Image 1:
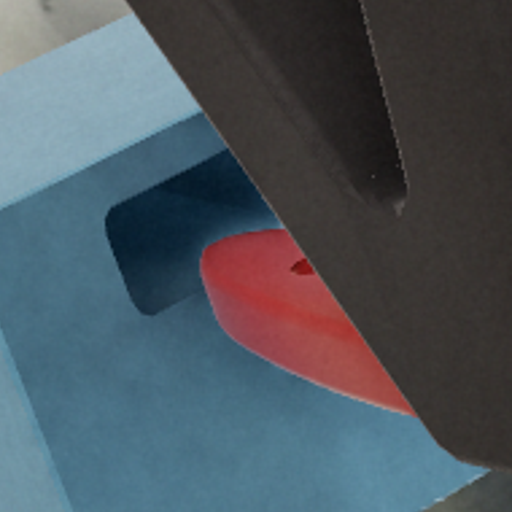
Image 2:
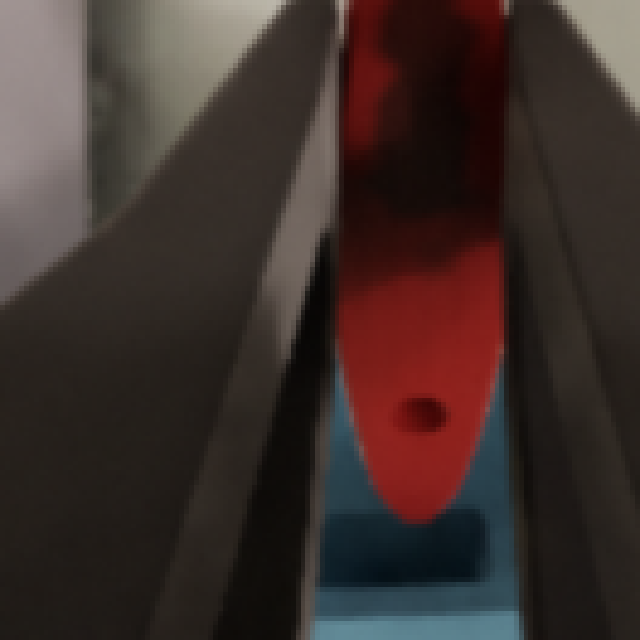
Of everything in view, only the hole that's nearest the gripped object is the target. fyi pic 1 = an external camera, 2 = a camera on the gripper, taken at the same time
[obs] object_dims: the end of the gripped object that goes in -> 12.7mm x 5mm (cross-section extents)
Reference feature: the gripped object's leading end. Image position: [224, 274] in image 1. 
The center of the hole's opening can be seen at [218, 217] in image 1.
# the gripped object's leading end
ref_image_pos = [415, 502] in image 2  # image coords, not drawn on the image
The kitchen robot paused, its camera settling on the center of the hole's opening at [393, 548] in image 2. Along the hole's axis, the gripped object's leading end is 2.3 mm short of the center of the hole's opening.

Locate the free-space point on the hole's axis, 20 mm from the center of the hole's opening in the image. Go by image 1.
[372, 253]
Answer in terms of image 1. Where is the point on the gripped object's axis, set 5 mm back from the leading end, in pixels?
[261, 282]
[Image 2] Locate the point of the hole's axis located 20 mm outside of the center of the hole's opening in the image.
[400, 389]
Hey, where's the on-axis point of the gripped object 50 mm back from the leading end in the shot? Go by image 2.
[423, 24]
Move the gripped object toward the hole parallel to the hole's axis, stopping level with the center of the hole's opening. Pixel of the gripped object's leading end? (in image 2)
[415, 519]
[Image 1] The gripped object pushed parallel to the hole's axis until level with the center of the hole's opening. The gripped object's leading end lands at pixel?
[208, 270]
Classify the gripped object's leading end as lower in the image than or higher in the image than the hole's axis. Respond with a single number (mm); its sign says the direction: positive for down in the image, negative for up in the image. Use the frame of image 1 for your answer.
3.5
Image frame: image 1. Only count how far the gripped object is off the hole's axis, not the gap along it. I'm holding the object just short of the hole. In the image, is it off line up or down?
down
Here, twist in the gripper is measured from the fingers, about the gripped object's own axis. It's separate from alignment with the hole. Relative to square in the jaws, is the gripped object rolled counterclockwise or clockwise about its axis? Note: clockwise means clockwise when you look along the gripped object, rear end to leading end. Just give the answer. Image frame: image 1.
Counterclockwise
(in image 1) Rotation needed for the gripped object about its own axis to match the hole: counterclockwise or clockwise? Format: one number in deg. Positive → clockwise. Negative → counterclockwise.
-2
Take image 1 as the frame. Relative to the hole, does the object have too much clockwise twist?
Yes.
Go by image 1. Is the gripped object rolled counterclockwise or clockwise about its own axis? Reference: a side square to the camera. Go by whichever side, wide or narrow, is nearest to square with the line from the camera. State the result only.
Counterclockwise
